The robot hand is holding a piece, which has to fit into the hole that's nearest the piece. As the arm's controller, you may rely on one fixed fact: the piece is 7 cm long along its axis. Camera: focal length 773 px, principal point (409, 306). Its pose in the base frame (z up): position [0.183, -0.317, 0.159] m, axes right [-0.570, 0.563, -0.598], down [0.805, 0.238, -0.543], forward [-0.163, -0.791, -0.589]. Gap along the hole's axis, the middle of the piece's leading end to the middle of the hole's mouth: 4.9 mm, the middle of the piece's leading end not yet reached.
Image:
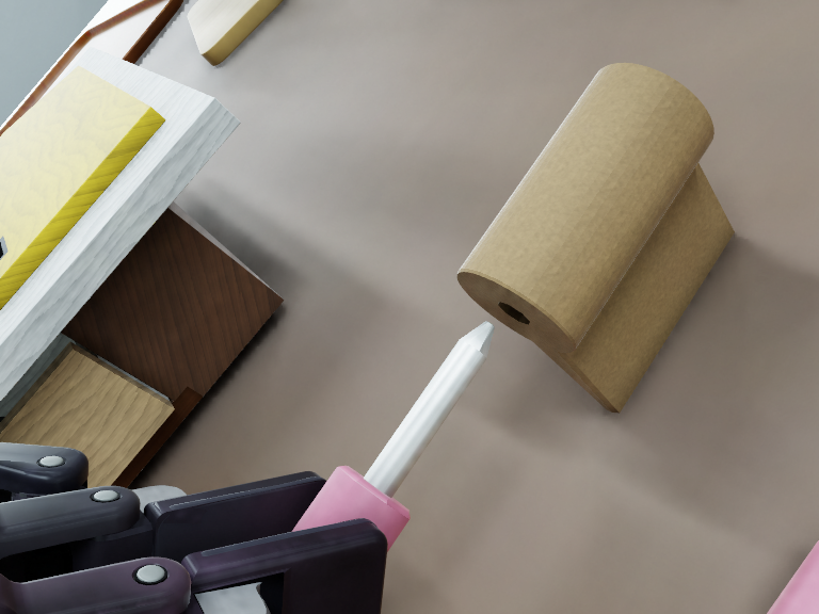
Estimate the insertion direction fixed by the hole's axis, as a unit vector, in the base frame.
[-1.00, 0.00, 0.00]
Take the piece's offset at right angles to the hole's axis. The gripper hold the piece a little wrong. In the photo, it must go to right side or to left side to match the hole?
Right side
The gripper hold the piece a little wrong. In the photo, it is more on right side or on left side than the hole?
Left side
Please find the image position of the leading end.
(490, 323)
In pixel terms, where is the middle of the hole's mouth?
(513, 313)
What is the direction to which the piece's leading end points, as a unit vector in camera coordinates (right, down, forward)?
[0.57, -0.80, 0.17]
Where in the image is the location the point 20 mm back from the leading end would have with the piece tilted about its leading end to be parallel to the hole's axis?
(438, 400)
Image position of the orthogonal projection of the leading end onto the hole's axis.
(501, 331)
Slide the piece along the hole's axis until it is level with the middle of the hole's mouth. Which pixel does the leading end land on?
(503, 305)
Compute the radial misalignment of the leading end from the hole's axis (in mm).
2.8
